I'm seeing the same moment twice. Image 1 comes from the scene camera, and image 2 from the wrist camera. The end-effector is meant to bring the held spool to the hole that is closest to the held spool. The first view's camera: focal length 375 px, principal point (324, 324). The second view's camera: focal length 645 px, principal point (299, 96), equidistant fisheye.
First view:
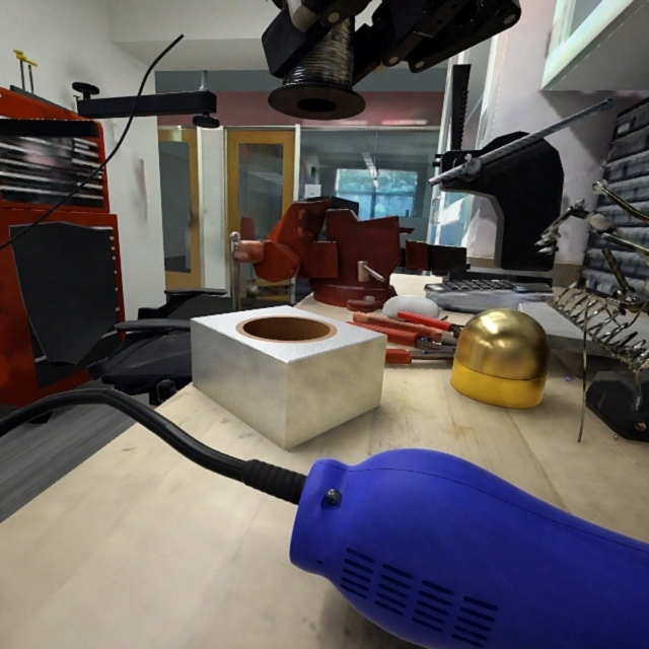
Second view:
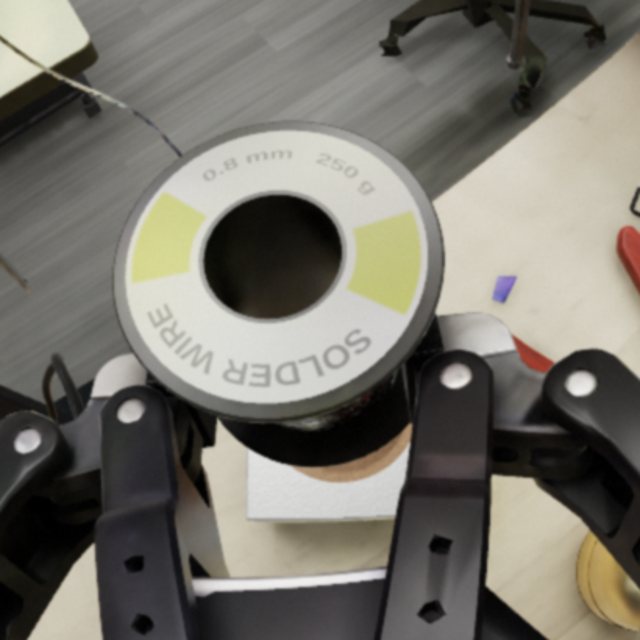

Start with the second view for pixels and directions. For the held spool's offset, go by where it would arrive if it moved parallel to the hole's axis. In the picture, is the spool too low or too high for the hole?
It's too low in the picture.

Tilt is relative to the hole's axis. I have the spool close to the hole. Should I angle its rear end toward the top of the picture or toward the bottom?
Bottom

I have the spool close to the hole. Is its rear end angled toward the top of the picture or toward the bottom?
Top

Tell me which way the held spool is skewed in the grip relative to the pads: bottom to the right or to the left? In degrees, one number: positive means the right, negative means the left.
-1

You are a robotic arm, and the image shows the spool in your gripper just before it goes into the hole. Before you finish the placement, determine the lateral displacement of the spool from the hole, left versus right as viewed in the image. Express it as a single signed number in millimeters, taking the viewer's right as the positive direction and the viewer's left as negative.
+6.0 mm
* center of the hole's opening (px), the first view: (287, 327)
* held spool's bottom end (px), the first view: (316, 105)
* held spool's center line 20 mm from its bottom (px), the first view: (318, 65)
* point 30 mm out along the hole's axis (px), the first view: (288, 282)
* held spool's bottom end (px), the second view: (316, 354)
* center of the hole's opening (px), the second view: (340, 407)
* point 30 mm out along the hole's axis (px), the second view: (333, 393)
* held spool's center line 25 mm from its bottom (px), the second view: (301, 318)
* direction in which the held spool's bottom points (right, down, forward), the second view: [0.14, 0.64, 0.76]
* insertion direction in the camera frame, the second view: [0.15, 0.62, 0.77]
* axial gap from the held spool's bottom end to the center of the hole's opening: 132.2 mm
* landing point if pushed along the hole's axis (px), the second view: (355, 434)
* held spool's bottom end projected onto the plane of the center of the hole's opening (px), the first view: (306, 330)
